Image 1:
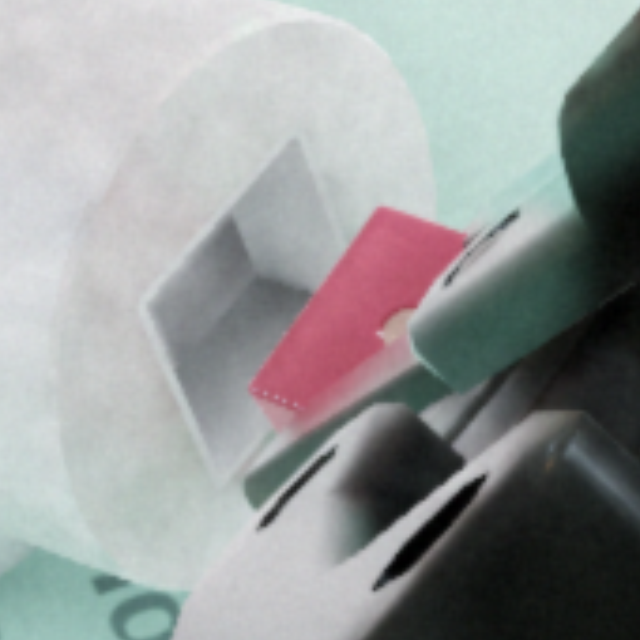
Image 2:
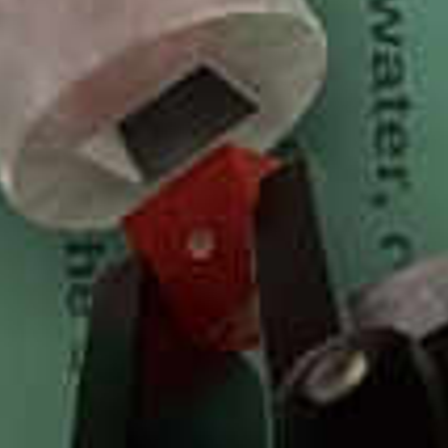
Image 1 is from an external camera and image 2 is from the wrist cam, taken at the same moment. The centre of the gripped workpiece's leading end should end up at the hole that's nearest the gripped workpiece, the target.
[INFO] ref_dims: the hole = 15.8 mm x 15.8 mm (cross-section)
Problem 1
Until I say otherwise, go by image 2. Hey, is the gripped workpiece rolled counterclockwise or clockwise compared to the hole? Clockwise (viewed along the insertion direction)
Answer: Counterclockwise

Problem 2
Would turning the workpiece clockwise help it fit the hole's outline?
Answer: Yes.

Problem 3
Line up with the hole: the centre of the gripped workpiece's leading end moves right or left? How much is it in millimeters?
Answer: Left, 0.3 mm

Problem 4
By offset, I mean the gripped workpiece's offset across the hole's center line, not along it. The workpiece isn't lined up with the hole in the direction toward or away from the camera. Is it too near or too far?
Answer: Too far

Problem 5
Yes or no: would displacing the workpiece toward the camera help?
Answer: Yes

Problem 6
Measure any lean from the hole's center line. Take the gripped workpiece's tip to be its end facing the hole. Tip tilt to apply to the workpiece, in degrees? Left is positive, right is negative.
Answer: +3°

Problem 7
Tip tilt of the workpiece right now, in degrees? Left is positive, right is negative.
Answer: -3°
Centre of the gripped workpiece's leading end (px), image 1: (356, 361)
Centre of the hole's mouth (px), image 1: (258, 306)
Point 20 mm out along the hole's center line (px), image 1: (518, 390)
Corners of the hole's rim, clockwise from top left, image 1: (296, 132), (362, 308), (220, 479), (145, 304)
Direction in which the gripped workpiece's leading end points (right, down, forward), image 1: [-0.81, -0.26, 0.52]
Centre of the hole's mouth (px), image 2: (173, 129)
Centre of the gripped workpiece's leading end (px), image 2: (210, 191)
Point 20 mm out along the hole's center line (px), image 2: (261, 290)
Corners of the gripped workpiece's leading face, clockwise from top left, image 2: (115, 218), (225, 137), (299, 164), (196, 237)
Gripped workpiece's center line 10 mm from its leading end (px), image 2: (249, 273)
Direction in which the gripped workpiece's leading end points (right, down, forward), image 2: [-0.44, -0.73, 0.53]
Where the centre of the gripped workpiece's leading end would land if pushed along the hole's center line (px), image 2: (179, 135)
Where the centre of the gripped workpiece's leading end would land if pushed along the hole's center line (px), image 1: (265, 331)

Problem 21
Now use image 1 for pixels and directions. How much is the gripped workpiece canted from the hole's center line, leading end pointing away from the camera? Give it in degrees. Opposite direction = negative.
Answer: 3

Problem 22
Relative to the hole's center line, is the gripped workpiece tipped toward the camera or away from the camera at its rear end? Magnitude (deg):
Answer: Toward, 3°
